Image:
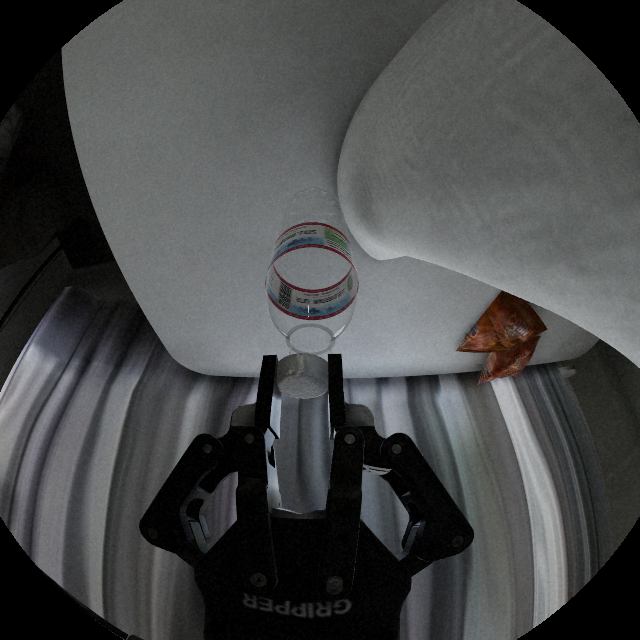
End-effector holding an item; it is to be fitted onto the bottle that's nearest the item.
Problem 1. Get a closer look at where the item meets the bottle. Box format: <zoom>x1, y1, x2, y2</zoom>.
<zoom>240, 310, 340, 410</zoom>
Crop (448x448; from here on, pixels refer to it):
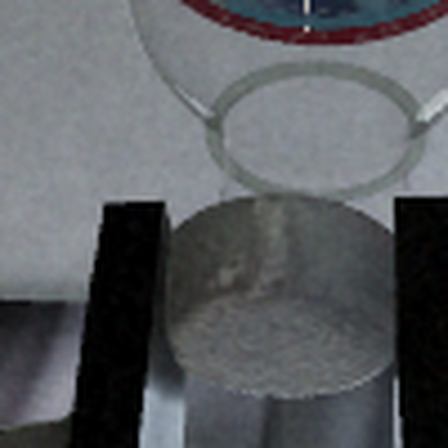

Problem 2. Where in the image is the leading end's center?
(283, 260)

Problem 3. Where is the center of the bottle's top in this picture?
(315, 207)

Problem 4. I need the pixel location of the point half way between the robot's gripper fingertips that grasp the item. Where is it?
(283, 243)

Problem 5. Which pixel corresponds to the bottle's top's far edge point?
(312, 258)

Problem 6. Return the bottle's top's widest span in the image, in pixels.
187

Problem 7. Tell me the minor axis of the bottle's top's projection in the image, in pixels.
108

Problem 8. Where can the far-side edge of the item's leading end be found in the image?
(283, 319)

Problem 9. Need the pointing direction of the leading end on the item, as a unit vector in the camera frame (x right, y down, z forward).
[-0.02, -0.73, 0.68]

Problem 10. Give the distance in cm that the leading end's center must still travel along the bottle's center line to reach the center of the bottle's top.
0.60 cm

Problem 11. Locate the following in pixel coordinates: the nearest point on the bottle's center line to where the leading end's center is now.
(314, 249)

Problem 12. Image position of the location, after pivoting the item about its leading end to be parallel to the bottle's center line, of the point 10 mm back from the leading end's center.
(281, 334)

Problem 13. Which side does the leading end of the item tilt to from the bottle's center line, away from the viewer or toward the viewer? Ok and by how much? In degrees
1 degree toward

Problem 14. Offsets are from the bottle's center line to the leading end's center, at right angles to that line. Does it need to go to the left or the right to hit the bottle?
right

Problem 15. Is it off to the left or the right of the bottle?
left

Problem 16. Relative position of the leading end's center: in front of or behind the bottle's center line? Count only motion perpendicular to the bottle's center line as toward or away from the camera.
Behind

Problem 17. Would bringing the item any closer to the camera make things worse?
No
